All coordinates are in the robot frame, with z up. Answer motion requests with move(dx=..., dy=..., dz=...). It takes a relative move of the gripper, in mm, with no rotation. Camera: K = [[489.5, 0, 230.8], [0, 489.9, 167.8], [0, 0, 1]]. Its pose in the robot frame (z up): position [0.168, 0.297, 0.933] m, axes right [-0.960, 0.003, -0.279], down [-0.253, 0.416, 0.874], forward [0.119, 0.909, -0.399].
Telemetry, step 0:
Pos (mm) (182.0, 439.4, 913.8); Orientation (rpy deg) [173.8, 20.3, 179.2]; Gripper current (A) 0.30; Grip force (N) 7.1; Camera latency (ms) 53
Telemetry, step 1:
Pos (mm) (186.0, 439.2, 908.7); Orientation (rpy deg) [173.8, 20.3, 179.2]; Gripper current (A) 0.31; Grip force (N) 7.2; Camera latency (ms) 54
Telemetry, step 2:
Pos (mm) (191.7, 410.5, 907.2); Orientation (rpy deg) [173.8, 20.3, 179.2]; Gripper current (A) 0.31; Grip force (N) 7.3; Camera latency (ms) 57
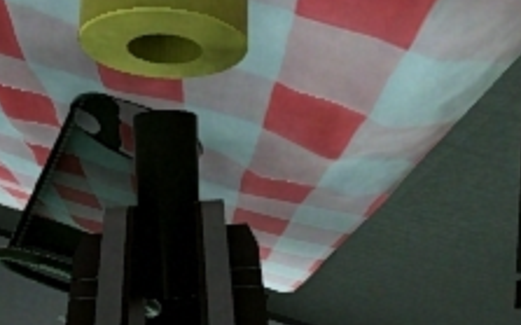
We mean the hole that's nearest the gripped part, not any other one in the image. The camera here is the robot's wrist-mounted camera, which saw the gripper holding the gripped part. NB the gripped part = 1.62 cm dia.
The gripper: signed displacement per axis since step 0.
(9.7, -28.9, -6.6)
